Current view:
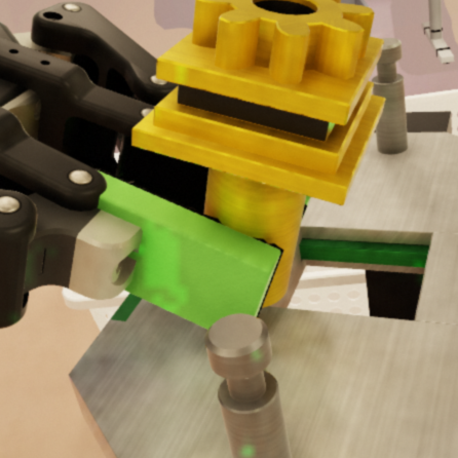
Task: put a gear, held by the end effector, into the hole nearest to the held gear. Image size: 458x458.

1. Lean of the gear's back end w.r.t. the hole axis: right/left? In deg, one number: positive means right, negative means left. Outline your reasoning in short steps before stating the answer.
Lower end at [242, 278]
50 mm back along its center line: [271, 89]
If it were straight, that would be at [204, 83]
The difference has a component of 66.8 px right
At about 4.86 px/mm, that's 66.8 / 4.86 = 13.7 mm
Its back end leans asin(13.7 / 50) = 16° that way, so its lower end points left
Final answer: 16

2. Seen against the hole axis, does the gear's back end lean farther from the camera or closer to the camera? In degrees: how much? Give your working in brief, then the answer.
If it were straight, the gear would be seen about 55° from end-on
It's seen about 50° from end-on
Its back end leans 55 - 50 = 5° closer to the camera, so its lower end points farther from the camera
Final answer: closer, 5°

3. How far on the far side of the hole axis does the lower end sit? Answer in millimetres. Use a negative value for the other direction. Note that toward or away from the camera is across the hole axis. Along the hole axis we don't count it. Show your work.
Lower end at [242, 278], hole at [350, 267]
Gap along the axis ≈ 9.4 mm
Pushed straight in, it lands at [248, 309]
Its miss has a component of 28.1 px closer to the camera
Scale that way ≈ 2.38 px/mm
Offset = 28.1 / 2.38 = 11.8 mm
Final answer: -11.8
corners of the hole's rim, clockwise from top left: [300, 226], [432, 232], [414, 320], [261, 304]
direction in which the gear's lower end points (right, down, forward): [-0.08, 0.84, 0.53]
